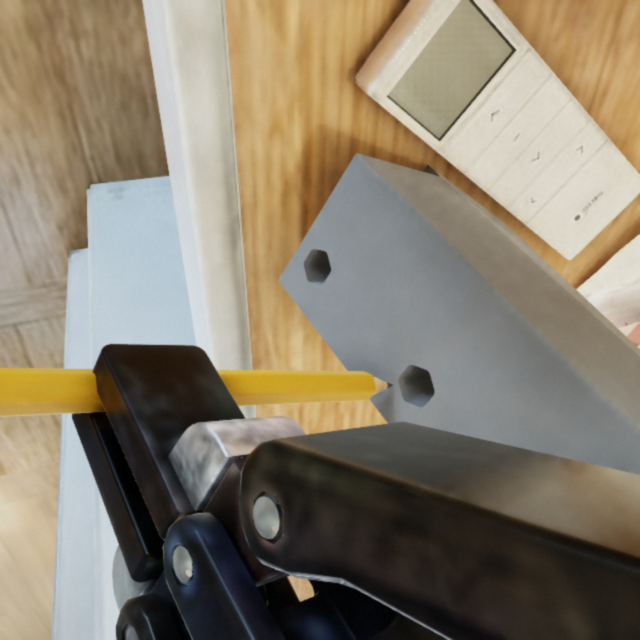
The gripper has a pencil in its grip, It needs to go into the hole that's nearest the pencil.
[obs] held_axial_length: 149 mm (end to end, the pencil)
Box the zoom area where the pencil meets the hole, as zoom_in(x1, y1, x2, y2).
zoom_in(320, 320, 470, 470)
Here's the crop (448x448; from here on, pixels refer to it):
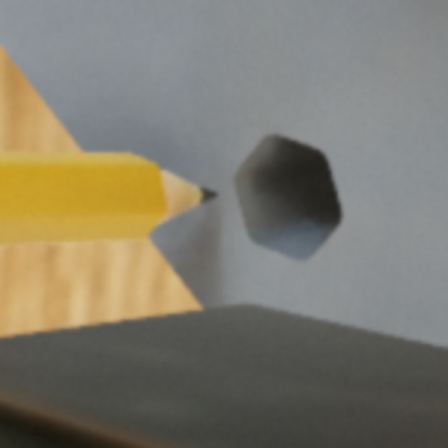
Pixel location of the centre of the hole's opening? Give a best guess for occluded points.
[286, 197]
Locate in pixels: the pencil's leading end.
[215, 194]
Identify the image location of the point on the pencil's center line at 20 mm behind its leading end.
[72, 197]
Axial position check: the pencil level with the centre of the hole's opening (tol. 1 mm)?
yes
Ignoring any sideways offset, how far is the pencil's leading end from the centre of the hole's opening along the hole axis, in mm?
0 mm
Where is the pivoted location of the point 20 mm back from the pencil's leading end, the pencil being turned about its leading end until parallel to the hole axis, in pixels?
[80, 220]
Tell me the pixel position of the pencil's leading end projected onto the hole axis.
[284, 197]
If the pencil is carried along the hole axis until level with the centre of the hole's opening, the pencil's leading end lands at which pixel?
[217, 194]
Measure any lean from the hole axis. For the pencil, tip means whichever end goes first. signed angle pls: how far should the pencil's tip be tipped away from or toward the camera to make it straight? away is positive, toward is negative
+2°
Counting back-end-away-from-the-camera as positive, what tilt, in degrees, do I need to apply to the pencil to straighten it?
-2 degrees
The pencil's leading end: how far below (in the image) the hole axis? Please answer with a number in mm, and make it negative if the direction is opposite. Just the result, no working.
-2
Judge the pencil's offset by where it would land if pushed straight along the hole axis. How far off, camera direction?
8 mm too far from the camera.
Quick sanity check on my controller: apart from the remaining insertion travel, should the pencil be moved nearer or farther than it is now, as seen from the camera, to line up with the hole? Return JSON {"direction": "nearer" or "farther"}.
{"direction": "nearer"}
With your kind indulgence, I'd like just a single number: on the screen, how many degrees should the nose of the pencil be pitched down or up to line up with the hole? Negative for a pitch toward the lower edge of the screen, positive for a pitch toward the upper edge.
+6°
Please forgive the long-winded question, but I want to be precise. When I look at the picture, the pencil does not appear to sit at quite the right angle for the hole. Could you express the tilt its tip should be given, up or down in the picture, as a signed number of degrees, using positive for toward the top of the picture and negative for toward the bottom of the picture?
+6°
